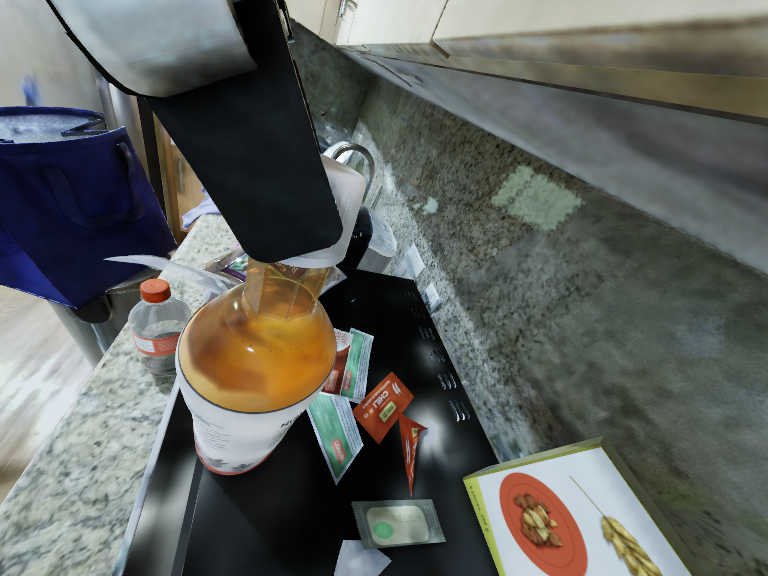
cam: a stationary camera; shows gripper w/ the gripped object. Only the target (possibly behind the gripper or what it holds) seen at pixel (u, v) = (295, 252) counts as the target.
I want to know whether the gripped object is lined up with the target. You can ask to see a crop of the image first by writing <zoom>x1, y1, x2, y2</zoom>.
<zoom>220, 140, 400, 320</zoom>
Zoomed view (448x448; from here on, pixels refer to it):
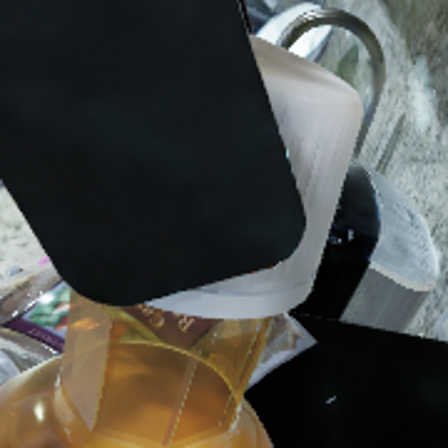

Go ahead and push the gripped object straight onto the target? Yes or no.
No. Tilt the gripped object's rear end 5 degrees right and 8 degrees to the near side, pivoting on its bottom. Then push it straight on.

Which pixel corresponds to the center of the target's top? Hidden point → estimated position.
(188, 280)

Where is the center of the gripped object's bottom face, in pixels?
(195, 251)

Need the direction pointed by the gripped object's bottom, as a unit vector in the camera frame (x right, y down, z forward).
[-0.34, 0.78, 0.52]

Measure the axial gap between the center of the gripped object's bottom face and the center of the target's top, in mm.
4.3 mm
